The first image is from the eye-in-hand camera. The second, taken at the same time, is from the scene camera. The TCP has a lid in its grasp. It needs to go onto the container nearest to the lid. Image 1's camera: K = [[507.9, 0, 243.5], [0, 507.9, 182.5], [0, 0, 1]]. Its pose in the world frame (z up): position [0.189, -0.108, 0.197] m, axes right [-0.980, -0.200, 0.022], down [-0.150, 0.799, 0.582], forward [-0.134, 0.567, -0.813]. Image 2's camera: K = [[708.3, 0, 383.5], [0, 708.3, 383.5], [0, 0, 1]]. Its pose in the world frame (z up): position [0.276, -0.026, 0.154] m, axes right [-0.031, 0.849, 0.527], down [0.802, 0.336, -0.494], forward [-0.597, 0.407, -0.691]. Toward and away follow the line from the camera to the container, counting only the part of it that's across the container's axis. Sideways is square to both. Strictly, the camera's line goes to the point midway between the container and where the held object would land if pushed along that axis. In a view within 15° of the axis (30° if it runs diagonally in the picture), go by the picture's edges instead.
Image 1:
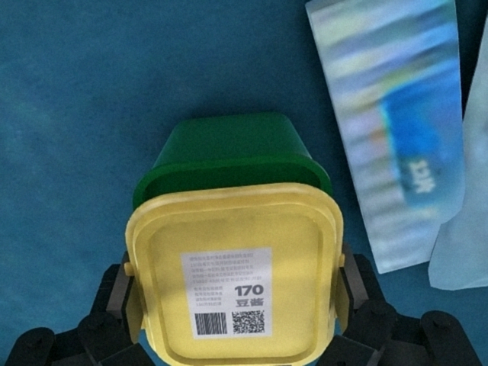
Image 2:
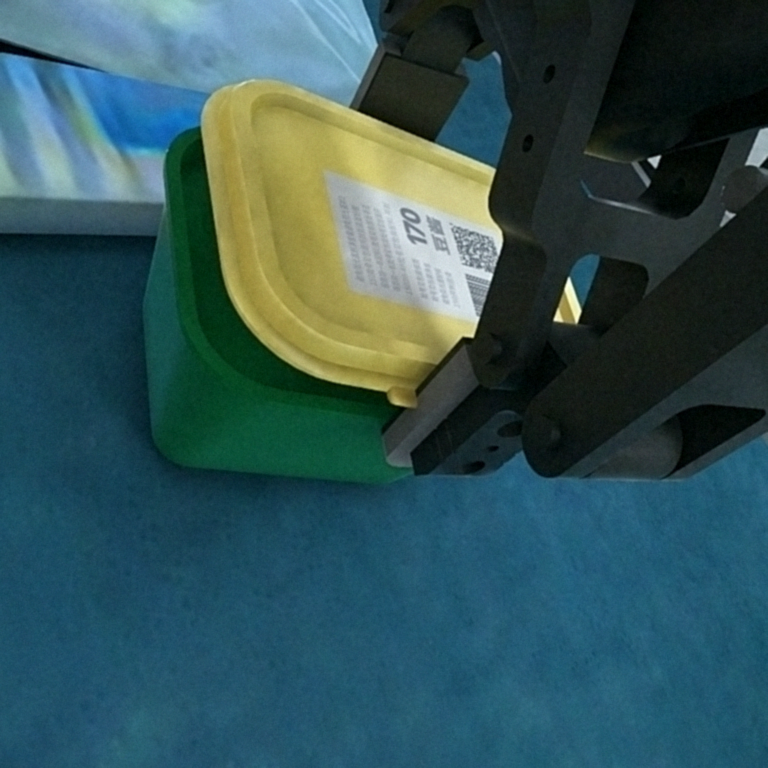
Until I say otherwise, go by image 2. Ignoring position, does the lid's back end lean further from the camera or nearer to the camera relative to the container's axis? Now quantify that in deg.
Further, 1°
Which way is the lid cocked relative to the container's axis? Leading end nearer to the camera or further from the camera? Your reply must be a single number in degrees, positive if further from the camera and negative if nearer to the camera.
-1
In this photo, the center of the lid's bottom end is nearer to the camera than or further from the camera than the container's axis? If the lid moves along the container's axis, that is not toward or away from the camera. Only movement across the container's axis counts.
Further
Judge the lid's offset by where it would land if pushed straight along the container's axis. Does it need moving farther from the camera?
No.
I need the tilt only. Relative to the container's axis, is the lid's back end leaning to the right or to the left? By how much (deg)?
0°
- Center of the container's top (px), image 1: [235, 258]
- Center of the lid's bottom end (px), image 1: [236, 286]
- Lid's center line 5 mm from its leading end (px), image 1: [236, 296]
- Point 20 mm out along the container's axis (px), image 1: [235, 297]
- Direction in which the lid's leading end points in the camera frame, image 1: [-0.03, -0.59, 0.80]
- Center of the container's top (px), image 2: [373, 281]
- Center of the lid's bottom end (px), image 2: [414, 257]
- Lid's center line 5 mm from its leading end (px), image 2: [427, 242]
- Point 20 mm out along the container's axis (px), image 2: [422, 225]
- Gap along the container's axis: 11 mm
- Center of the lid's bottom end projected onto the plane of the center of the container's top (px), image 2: [389, 285]
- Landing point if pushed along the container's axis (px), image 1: [236, 266]
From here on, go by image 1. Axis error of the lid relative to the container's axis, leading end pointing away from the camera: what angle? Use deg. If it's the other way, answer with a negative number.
-1
